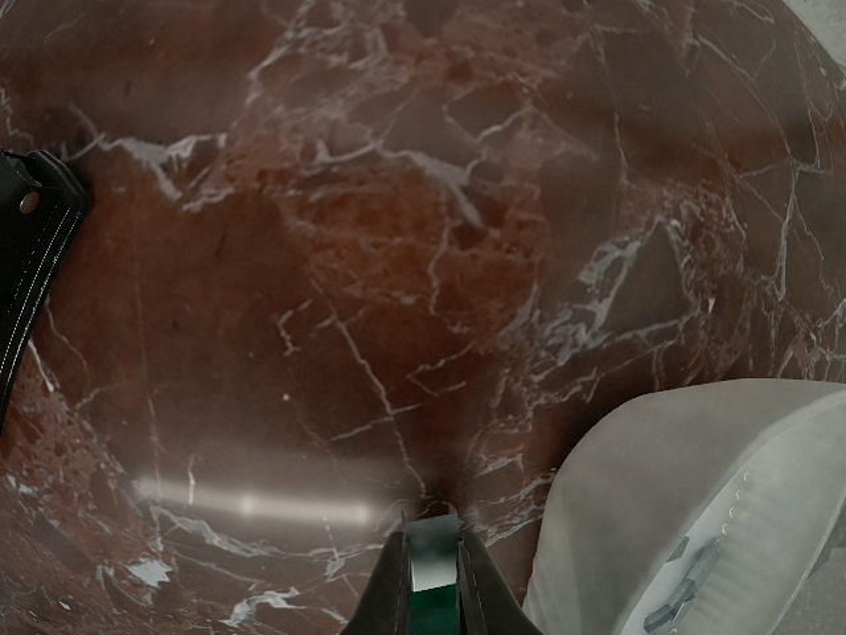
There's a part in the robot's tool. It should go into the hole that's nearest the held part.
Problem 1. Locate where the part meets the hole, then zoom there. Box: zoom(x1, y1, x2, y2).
zoom(360, 460, 520, 620)
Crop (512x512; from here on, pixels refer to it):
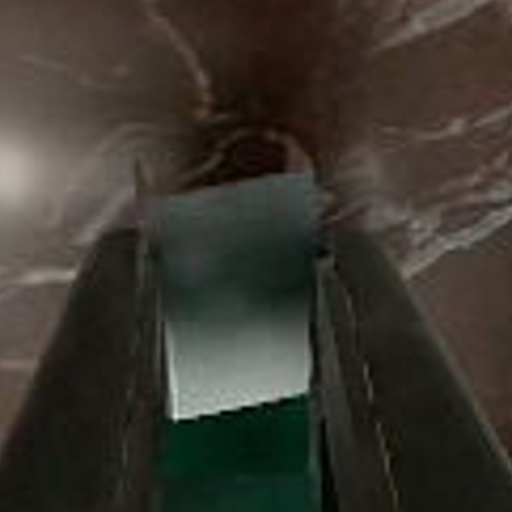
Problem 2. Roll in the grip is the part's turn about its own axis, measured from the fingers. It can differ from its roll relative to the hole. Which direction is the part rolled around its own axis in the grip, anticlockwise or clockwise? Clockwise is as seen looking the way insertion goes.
anticlockwise
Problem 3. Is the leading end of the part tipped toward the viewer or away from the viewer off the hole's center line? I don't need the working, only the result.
toward
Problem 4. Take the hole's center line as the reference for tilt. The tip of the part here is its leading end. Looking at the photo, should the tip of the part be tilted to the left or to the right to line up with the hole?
To the left.
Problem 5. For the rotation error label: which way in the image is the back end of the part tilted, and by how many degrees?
Left, 4°
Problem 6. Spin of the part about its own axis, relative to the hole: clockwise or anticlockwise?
anticlockwise
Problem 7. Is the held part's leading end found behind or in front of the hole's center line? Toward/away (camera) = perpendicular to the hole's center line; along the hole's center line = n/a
in front
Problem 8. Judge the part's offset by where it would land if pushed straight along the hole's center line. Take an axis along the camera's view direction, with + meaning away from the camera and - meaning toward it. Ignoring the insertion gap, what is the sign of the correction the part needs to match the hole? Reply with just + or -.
+
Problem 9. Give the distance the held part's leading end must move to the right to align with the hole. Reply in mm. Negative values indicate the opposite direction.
-0.3
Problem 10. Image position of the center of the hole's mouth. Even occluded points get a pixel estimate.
(230, 442)
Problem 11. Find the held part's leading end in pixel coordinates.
(236, 384)
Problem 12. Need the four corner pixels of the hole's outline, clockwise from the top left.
(148, 410), (312, 411), (317, 473), (144, 472)
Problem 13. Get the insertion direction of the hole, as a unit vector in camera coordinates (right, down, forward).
[-0.01, 0.99, 0.14]
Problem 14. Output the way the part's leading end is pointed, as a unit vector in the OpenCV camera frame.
[0.05, 1.00, 0.07]
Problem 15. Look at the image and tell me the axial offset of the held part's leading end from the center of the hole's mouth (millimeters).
9.8 mm
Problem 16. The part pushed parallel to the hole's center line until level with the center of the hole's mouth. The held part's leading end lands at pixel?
(233, 455)
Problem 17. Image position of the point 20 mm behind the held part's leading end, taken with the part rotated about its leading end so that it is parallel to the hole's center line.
(241, 208)
